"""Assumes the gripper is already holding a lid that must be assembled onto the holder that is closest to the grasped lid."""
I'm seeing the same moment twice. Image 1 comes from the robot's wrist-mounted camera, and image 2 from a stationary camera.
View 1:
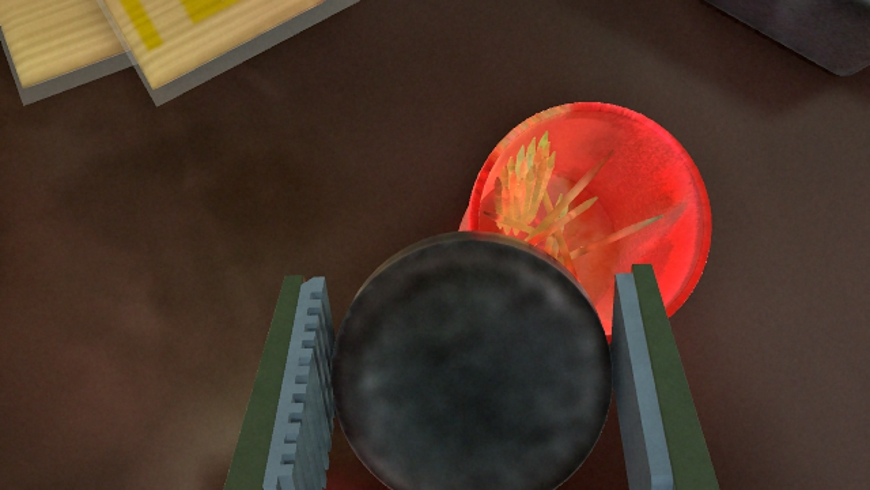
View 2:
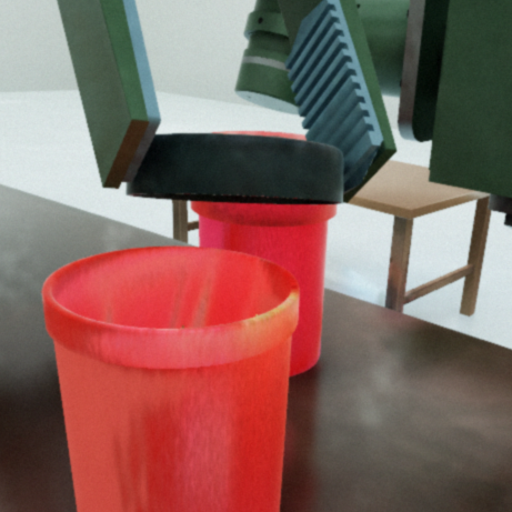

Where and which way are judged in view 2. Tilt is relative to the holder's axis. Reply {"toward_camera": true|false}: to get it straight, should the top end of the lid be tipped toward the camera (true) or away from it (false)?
{"toward_camera": true}
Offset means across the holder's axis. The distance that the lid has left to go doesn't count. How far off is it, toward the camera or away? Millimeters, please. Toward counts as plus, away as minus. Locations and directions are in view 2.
-36 mm
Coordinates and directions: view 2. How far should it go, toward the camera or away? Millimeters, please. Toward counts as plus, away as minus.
+36 mm
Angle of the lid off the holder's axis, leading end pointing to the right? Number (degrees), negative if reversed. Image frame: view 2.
-1
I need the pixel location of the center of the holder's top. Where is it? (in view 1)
(592, 221)
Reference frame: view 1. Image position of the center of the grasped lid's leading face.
(471, 364)
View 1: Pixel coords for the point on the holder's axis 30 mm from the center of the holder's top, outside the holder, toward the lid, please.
(628, 201)
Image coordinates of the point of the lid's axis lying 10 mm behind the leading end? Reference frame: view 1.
(470, 378)
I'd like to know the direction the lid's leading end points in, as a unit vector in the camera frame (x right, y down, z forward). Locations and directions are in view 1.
[0.05, -0.14, 0.99]
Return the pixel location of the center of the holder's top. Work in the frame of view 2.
(174, 281)
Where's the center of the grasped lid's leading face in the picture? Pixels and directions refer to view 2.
(236, 199)
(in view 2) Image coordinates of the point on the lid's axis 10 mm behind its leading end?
(236, 157)
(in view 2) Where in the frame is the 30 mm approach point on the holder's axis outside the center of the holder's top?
(170, 126)
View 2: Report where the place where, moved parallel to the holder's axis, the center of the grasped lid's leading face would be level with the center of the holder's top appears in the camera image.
(236, 233)
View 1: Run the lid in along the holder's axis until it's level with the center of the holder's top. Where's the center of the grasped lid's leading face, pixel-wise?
(467, 363)
